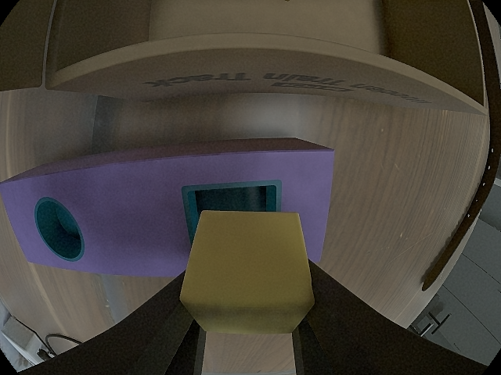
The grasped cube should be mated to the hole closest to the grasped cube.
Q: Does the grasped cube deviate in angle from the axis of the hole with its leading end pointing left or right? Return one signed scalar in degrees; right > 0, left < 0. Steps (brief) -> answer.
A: Leading end at (249, 240)
20 mm back along its center line: (247, 302)
If it were straight, that would be at (261, 288)
The difference has a component of 16.6 px left
At about 4.3 px/mm, that's 16.6 / 4.3 = 3.9 mm
Its back end leans asin(3.9 / 20) = 11° that way, so its leading end points right
So: +11
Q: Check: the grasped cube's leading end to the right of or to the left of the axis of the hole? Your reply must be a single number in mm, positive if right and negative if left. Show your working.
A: Leading end at (249, 240), hole at (234, 227)
Gap along the axis ≈ 8.3 mm
Pushed straight in, it lands at (246, 227)
Its miss has a component of 11.7 px right
Scale that way ≈ 2.98 px/mm
Offset = 11.7 / 2.98 = 3.9 mm
So: +3.9
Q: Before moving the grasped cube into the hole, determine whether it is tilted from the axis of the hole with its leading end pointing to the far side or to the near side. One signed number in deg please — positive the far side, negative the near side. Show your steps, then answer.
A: If it were straight, the grasped cube would be seen about 35° from end-on
It's seen about 52° from end-on
Its back end leans 52 - 35 = 17° to the far side, so its leading end points to the near side
So: -17
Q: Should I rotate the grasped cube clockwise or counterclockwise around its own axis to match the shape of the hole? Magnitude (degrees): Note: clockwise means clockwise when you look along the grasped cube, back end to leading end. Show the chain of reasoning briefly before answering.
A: Across its leading end, its midline runs from (207, 239) to (291, 240)
Matched to the hole, that would run from (207, 239) to (292, 240)
So it's rolled about 1° clockwise
So: Counterclockwise, 1°
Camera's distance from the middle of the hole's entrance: 6.9 cm
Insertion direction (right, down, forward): [-0.14, -0.32, 0.94]
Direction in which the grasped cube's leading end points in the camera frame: [0.02, -0.60, 0.80]
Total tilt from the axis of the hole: 20°
